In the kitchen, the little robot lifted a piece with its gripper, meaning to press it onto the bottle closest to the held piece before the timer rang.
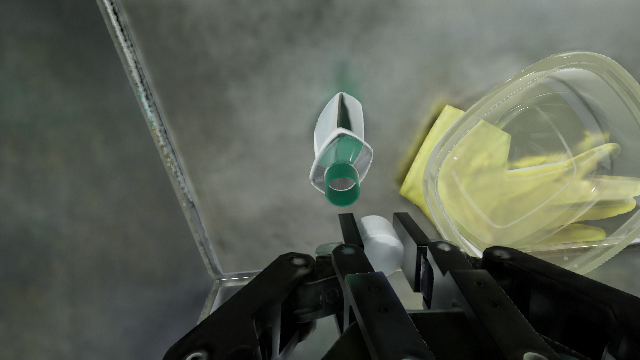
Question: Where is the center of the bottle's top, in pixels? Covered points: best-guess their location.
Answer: (342, 191)
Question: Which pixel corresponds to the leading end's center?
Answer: (371, 236)
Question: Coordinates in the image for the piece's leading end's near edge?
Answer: (368, 215)
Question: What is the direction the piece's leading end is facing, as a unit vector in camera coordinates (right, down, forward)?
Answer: [-0.07, -0.35, 0.94]
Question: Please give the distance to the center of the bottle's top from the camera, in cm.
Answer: 19.1 cm
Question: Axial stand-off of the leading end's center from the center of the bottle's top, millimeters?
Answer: 30.1 mm
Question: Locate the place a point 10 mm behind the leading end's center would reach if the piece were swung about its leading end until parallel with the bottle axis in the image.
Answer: (373, 249)
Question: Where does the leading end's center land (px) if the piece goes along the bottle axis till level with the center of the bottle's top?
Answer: (365, 202)
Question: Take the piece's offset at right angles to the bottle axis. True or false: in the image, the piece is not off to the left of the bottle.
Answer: True
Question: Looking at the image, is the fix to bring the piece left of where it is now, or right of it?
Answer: The fix is to bring it left.
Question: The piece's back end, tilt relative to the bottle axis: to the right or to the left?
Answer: Right
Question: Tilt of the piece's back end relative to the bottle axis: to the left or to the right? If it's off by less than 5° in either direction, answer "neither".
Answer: Right
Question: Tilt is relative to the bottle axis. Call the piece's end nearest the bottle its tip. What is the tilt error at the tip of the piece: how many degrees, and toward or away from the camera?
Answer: 8° away from the camera
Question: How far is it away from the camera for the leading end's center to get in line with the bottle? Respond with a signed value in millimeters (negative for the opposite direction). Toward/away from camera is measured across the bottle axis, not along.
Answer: -9.0
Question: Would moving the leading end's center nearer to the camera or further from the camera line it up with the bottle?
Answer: Nearer
